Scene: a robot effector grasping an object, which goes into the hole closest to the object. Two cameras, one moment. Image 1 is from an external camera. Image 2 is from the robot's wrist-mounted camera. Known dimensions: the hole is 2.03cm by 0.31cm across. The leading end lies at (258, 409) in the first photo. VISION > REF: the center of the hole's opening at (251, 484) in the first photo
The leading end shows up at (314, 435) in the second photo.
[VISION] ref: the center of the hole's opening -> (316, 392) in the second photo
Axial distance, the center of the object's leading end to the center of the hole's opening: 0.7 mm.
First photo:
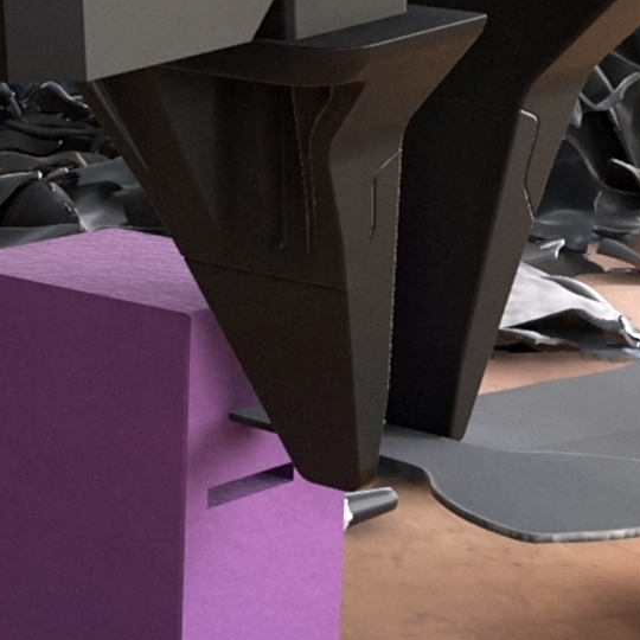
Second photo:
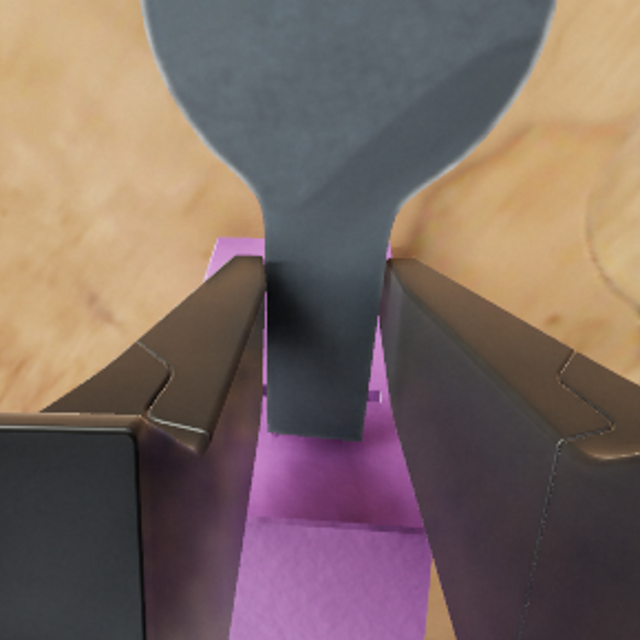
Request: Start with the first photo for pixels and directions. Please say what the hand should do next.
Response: Twist the object 3° anticlockwise, as seen from its tail end. Move the object 10.9 mm toward the bottom of the picture and 3.7 mm further from the camera. Then push it straight in.
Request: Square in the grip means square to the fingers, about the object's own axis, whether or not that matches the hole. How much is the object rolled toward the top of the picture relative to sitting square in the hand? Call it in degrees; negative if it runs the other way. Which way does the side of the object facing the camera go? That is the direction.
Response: 8
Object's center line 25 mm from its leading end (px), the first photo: (395, 445)
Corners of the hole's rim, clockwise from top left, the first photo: (207, 488), (294, 460), (293, 480), (207, 509)
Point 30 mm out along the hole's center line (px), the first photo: (419, 526)
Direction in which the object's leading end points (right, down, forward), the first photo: [-0.81, -0.19, 0.56]
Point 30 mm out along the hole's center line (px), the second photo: (319, 221)
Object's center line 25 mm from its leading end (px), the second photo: (323, 283)
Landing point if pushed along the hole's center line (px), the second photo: (314, 439)
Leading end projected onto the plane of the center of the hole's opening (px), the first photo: (254, 408)
